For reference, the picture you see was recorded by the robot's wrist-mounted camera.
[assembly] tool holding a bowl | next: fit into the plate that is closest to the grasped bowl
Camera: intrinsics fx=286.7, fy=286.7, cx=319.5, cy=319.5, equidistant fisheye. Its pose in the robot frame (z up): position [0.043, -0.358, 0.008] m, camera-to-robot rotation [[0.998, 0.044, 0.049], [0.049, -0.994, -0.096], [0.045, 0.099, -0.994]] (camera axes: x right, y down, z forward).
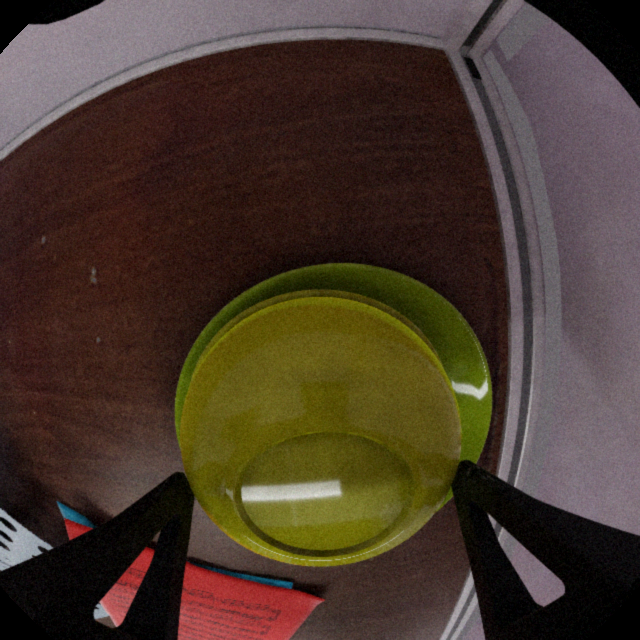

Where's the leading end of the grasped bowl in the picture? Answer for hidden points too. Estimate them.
[320, 428]
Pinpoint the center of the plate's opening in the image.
[342, 443]
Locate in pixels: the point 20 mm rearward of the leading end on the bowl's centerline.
[322, 454]
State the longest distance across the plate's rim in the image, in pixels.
311 px
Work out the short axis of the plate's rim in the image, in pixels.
276 px
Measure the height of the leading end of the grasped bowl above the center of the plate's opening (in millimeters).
2.3 mm
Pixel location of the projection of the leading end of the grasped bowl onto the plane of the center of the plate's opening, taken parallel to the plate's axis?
[320, 425]
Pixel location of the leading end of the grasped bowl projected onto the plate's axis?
[343, 446]
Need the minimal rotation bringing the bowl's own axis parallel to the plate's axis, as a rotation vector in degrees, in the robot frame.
[-1, 1, 0]
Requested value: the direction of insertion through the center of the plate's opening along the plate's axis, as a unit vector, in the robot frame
[0.00, 0.00, -1.00]
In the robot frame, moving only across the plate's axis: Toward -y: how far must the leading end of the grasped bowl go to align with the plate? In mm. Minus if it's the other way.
8.8
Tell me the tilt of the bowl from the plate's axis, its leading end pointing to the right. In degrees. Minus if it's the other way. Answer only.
0.9
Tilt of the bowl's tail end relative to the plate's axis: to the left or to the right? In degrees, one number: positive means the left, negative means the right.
0.9
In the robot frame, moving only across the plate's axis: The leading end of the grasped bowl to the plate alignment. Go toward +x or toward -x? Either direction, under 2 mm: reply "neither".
+x
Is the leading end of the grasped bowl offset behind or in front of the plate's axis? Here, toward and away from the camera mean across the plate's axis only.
in front
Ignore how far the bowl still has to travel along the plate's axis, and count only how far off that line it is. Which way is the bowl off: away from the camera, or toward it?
toward
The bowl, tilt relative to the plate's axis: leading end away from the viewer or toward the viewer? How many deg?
toward, 1.1°
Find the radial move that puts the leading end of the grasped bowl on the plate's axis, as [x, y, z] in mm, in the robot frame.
[10.5, -8.8, 0.0]
